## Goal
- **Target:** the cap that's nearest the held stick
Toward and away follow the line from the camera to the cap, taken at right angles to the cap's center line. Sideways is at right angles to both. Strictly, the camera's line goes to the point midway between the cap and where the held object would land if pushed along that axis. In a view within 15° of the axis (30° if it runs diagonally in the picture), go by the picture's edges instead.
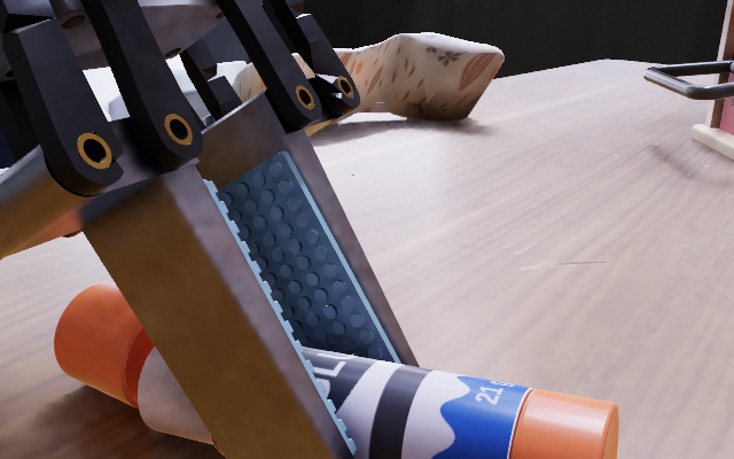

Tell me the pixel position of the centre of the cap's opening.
(164, 357)
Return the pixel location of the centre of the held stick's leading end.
(170, 381)
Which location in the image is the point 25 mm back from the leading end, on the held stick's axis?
(262, 400)
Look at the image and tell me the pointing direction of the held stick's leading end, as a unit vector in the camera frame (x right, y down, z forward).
[-0.91, -0.10, 0.41]
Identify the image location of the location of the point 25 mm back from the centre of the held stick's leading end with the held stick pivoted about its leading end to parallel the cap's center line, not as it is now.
(252, 416)
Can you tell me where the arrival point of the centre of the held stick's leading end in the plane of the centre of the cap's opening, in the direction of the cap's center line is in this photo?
(152, 373)
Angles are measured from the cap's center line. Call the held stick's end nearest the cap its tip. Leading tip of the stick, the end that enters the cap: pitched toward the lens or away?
Toward the lens
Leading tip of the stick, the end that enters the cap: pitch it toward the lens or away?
Away
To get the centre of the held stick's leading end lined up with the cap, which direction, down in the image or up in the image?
up
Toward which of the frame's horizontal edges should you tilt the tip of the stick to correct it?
Toward the top edge
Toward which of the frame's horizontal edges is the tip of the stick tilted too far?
Toward the bottom edge
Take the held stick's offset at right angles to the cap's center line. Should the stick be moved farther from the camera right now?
Yes
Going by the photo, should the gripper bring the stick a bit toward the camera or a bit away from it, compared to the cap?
A bit away from the camera, 1.3 mm.
